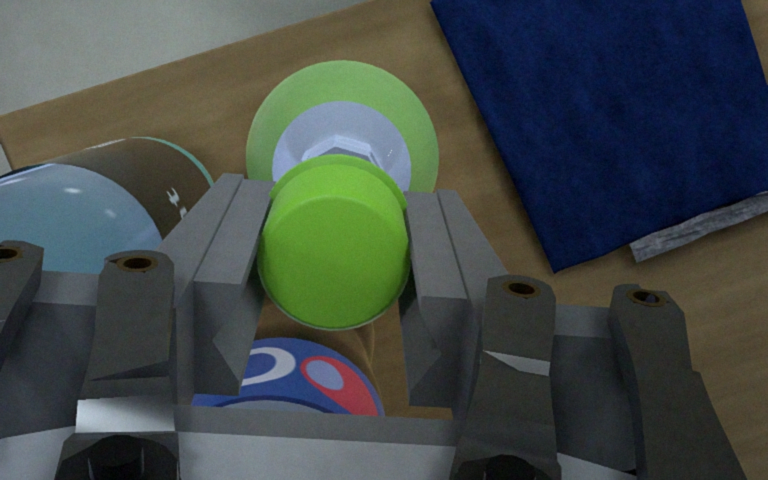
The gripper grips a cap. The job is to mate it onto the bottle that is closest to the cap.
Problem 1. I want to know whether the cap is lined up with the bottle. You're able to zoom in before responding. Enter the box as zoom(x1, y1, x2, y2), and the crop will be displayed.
zoom(230, 120, 450, 340)
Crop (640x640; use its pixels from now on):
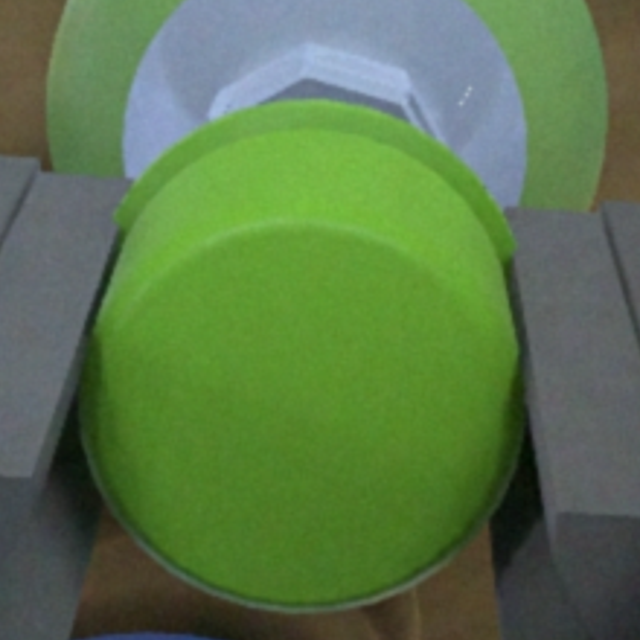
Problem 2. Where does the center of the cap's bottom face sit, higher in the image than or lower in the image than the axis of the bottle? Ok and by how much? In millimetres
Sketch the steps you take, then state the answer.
Leading end at (310, 311), bottle at (321, 203)
Gap along the axis ≈ 42.4 mm
Pushed straight on, it lands at (318, 220)
Its miss has a component of 17.2 px down in the image
Scale that way ≈ 10.43 px/mm
Offset = 17.2 / 10.43 = 1.6 mm
=> lower, 1.6 mm
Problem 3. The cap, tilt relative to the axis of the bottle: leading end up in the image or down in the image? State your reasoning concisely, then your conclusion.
Leading end at (310, 311)
20 mm back along its center line: (303, 406)
If it were straight, that would be at (305, 372)
The difference has a component of 34.4 px down in the image
At about 14.43 px/mm, that's 34.4 / 14.43 = 2.4 mm
Its tail end leans asin(2.4 / 20) = 7° that way, so its leading end points up in the image
=> up
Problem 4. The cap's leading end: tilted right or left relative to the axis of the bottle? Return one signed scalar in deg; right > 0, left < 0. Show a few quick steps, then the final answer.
Leading end at (310, 311)
20 mm back along its center line: (303, 406)
If it were straight, that would be at (305, 372)
The difference has a component of 2.7 px left
At about 14.89 px/mm, that's 2.7 / 14.89 = 0.2 mm
Its tail end leans asin(0.2 / 20) = 1° that way, so its leading end points right
=> 1
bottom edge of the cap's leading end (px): (314, 510)
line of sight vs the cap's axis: 19°
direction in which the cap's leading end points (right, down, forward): [-0.03, -0.34, 0.94]
